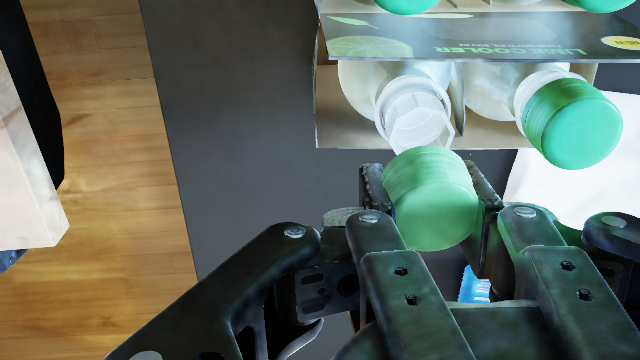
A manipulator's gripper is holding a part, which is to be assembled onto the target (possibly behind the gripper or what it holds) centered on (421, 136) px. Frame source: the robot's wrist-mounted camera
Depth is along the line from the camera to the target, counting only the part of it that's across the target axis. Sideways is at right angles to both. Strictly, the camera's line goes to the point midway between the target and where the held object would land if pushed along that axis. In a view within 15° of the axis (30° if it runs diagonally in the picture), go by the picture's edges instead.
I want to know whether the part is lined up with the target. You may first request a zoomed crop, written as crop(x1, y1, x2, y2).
crop(310, 40, 520, 250)
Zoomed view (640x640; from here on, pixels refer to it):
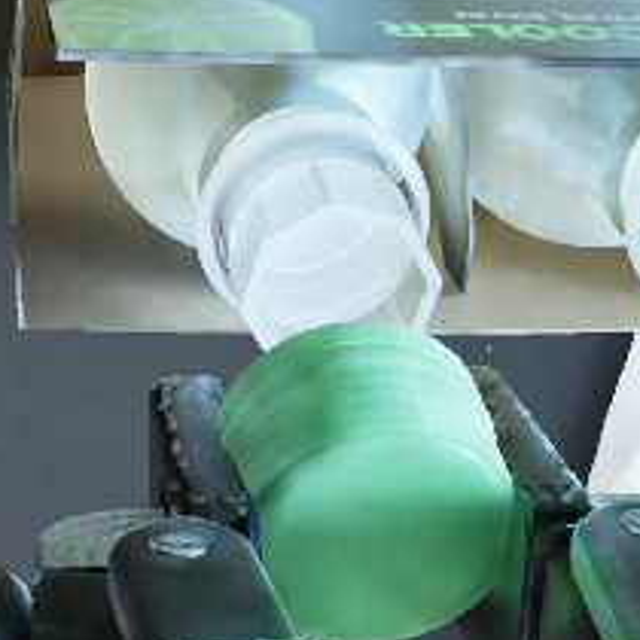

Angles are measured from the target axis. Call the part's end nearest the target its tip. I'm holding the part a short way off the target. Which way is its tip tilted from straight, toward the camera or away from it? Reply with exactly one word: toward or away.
toward

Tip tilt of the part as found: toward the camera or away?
As found, the tip is tilted 6.1° toward the camera.

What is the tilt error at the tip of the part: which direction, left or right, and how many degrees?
Right, 2.0°

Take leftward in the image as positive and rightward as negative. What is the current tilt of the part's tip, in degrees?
-2.0°

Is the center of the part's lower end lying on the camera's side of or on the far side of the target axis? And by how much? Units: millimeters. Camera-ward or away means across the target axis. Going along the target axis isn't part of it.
7 mm to the far side

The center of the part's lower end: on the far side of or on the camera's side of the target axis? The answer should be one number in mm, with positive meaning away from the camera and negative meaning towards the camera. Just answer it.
7
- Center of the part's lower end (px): (345, 432)
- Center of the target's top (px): (341, 295)
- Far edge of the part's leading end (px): (383, 527)
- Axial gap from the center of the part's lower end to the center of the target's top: 15 mm
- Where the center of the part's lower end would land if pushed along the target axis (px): (321, 362)
